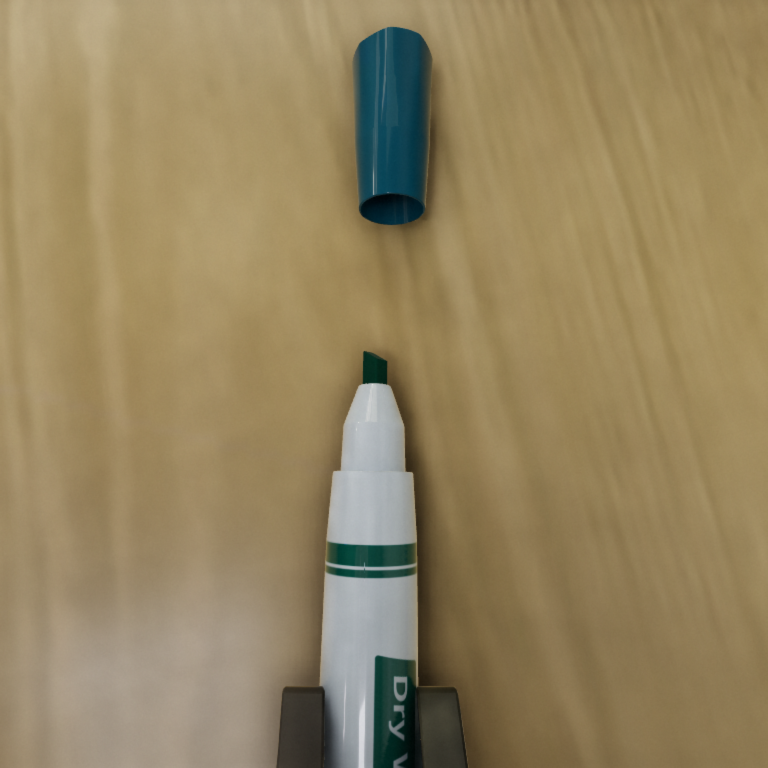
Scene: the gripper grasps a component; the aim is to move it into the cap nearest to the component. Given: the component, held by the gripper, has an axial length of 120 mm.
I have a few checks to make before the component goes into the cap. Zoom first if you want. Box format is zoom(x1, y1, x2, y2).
zoom(160, 100, 570, 510)
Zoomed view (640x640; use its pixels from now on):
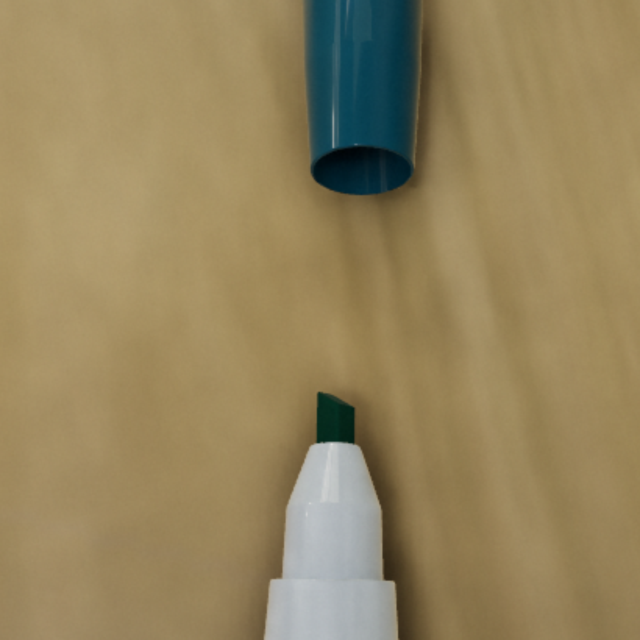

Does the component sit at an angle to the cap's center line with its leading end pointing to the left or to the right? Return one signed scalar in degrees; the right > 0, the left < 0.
1

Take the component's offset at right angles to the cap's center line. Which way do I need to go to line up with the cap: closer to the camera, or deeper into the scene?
Closer to the camera.

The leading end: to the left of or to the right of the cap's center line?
left

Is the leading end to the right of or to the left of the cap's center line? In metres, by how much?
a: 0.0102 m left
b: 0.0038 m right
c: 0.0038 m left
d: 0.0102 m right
c

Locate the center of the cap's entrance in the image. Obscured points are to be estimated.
(362,171)

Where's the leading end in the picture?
(332,391)

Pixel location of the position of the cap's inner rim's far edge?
(361,194)

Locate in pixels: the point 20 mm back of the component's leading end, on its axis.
(328,544)

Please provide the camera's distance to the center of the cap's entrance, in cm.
11.8 cm

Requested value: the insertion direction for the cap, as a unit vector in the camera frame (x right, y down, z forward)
[0.00, -0.99, 0.17]

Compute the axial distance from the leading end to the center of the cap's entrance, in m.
0.0291 m

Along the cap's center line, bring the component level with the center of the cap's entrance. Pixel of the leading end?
(333,183)

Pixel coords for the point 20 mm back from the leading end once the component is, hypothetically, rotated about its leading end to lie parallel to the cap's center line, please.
(330,544)

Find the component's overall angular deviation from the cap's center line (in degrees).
1°
